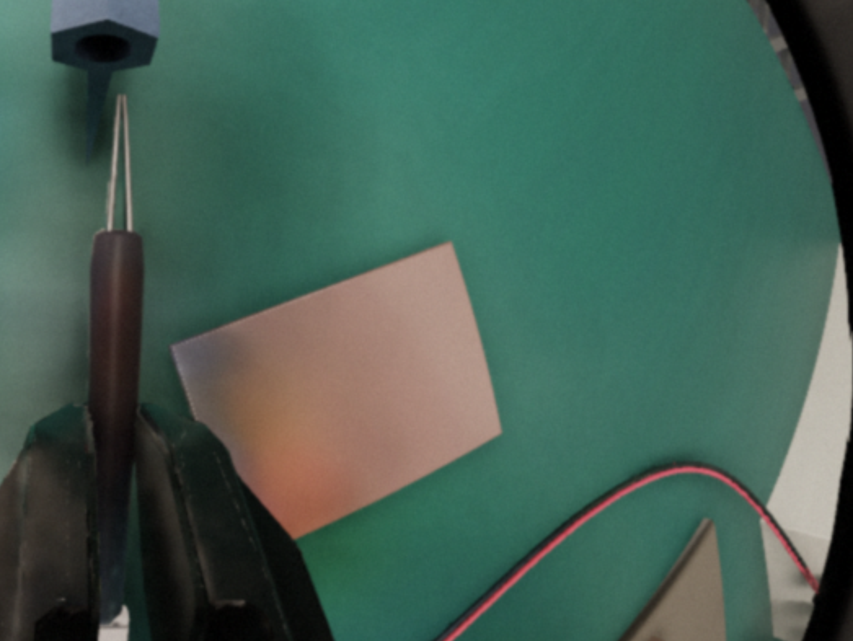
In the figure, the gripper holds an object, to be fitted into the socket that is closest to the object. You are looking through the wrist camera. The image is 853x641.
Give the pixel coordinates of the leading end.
[122, 94]

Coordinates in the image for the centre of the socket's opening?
[103, 49]

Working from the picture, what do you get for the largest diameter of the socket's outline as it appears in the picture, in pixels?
60 px

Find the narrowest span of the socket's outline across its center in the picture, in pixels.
28 px

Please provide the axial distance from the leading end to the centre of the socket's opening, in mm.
5.5 mm

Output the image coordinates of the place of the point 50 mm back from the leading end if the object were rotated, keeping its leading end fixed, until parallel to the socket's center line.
[117, 413]

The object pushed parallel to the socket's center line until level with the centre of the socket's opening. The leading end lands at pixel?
[122, 64]

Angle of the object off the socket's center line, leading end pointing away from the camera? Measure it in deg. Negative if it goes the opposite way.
-14.3

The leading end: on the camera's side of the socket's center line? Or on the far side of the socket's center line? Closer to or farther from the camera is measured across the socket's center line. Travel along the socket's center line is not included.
Far side

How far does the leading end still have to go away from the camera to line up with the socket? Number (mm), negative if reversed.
-5.2

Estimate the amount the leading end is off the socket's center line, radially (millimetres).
6.0 mm
